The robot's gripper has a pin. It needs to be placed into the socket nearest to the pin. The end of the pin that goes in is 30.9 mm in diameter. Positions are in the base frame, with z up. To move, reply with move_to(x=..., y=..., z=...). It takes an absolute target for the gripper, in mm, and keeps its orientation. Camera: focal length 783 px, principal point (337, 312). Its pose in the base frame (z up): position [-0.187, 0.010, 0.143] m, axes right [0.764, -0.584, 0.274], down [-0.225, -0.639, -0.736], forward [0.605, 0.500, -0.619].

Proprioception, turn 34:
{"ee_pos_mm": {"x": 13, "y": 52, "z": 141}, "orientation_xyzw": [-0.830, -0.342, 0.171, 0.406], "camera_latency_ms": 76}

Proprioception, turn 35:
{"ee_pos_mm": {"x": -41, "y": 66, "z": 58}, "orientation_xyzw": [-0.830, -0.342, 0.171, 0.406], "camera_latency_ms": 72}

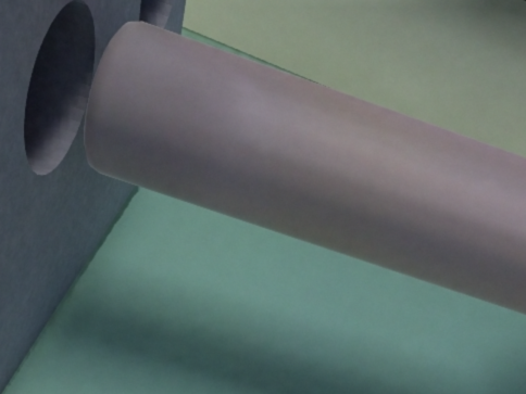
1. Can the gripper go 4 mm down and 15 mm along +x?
move_to(x=-26, y=66, z=54)
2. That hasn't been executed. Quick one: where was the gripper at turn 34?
{"x": 13, "y": 52, "z": 141}
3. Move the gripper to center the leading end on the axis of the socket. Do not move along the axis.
move_to(x=-44, y=63, z=58)
